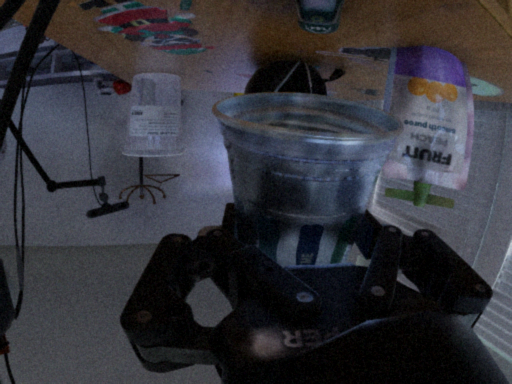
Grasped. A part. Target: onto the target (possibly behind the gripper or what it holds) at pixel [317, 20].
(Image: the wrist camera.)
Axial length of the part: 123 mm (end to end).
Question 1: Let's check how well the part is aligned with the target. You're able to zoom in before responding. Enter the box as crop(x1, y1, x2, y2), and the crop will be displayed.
crop(210, 0, 500, 290)
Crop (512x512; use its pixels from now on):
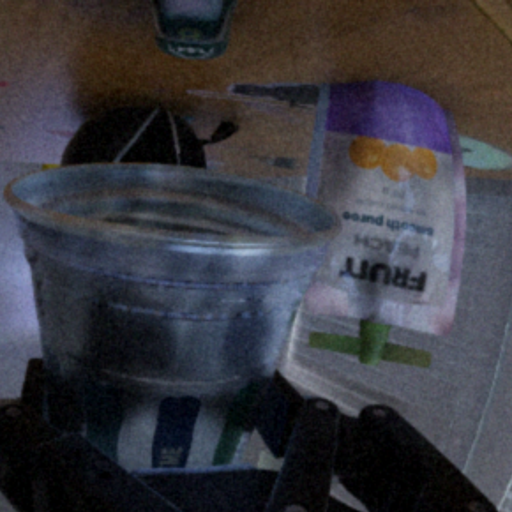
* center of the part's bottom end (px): (174, 186)
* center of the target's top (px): (189, 35)
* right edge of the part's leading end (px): (334, 209)
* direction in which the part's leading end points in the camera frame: [0.02, -0.86, -0.51]

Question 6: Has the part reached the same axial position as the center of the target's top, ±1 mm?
no
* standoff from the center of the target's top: 47.4 mm
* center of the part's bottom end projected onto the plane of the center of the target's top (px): (184, 35)

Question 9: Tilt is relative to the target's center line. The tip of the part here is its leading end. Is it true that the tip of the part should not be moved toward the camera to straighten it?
Yes

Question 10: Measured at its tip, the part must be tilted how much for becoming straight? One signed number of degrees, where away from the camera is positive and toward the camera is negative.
+16°

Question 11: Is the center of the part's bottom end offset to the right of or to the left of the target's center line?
left

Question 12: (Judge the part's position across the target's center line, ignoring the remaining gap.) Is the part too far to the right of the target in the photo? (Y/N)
N
